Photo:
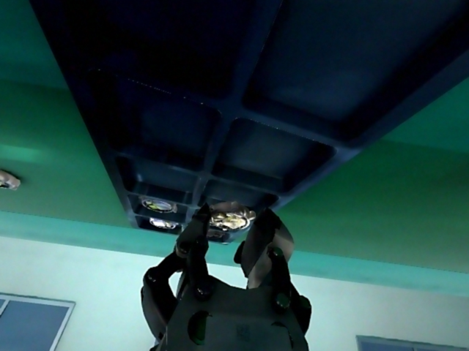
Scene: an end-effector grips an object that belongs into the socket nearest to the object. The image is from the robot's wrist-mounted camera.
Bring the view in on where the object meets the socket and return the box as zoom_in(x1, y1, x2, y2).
zoom_in(170, 150, 320, 300)
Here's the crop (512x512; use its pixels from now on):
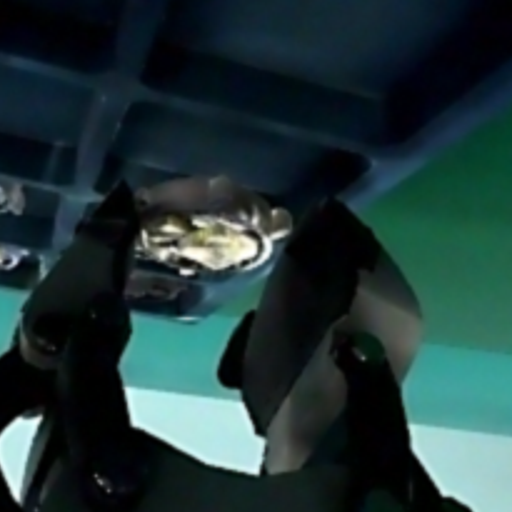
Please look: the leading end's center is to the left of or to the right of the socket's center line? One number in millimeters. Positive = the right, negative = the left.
-2.7
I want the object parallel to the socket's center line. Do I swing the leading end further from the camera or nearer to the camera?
Nearer
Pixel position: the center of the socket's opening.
[220, 178]
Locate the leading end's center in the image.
[206, 210]
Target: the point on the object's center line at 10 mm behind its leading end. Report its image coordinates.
[202, 245]
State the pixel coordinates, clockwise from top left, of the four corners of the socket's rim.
[130, 96], [380, 159], [283, 235], [90, 193]
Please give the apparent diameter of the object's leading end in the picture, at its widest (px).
135 px
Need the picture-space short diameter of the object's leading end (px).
66 px
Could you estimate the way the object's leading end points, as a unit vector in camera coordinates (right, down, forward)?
[0.09, -0.77, 0.63]
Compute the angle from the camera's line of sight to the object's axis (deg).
61 degrees
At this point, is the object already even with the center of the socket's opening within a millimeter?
No
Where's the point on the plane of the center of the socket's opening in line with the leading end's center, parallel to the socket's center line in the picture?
[210, 177]
